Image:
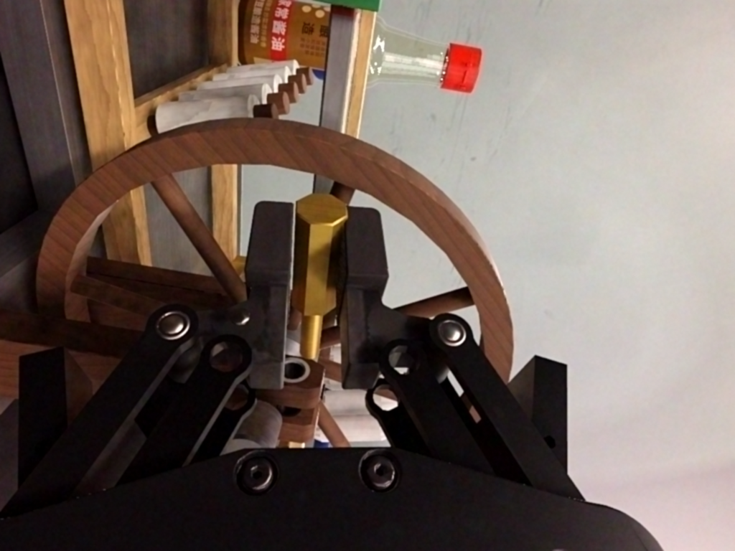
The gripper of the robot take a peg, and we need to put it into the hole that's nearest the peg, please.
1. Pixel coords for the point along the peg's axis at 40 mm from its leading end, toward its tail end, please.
(319, 232)
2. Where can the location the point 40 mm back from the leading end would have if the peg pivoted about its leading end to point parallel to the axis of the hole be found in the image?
(319, 213)
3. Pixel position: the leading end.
(308, 353)
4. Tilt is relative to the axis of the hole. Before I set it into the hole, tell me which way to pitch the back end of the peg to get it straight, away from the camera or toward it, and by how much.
Away from the camera by 10.3°
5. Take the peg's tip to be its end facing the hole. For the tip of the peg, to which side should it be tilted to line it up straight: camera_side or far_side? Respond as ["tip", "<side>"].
["tip", "camera_side"]
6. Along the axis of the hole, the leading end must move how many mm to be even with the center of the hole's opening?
4.4 mm
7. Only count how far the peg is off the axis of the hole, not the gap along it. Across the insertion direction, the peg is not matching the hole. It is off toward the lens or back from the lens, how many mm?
Back from the lens, 1.8 mm.
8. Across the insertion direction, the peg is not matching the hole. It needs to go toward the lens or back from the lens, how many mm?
Toward the lens, 1.8 mm.
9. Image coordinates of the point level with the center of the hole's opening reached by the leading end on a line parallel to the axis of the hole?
(307, 365)
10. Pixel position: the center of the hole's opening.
(292, 369)
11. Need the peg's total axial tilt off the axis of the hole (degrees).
10.3°
